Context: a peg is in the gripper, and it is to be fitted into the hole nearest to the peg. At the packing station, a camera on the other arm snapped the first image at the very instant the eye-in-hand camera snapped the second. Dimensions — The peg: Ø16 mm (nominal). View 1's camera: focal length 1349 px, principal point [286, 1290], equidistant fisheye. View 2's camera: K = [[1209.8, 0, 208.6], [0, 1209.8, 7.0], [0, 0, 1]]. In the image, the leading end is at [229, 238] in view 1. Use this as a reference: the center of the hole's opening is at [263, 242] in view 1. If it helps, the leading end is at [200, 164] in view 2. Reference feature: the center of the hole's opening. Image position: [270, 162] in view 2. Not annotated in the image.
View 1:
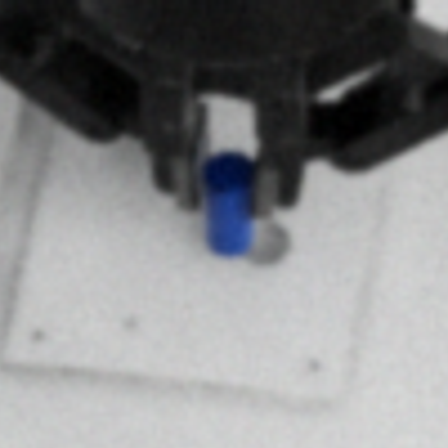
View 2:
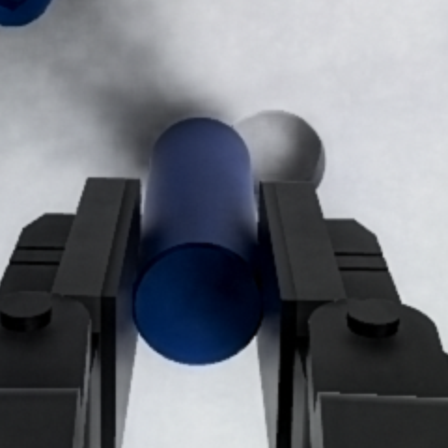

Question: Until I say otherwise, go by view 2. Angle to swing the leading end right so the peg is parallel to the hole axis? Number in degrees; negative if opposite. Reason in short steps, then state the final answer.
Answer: Leading end at [200, 164]
30 mm back along its center line: [199, 241]
If it were straight, that would be at [196, 242]
The difference has a component of 2.7 px right
At about 7.42 px/mm, that's 2.7 / 7.42 = 0.4 mm
Its tail end leans asin(0.4 / 30) = 1° that way, so its leading end points left
Answer: +1
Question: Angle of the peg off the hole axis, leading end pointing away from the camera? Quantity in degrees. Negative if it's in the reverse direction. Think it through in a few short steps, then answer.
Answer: If it were straight, the peg would be seen about 20° from end-on
It's seen about 20° from end-on
Its tail end leans 20 - 20 = 0°
Answer: 0
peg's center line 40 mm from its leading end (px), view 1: [229, 184]
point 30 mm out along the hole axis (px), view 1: [264, 203]
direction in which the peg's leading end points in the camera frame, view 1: [-0.04, -0.31, 0.95]
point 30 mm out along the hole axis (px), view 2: [279, 239]
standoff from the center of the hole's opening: 0.7 mm
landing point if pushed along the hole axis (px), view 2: [200, 163]
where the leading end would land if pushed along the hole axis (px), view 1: [229, 239]
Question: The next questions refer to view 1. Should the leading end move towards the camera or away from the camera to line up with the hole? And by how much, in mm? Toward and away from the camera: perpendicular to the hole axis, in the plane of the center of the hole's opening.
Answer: towards, 1.4 mm
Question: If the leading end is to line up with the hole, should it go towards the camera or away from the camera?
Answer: towards
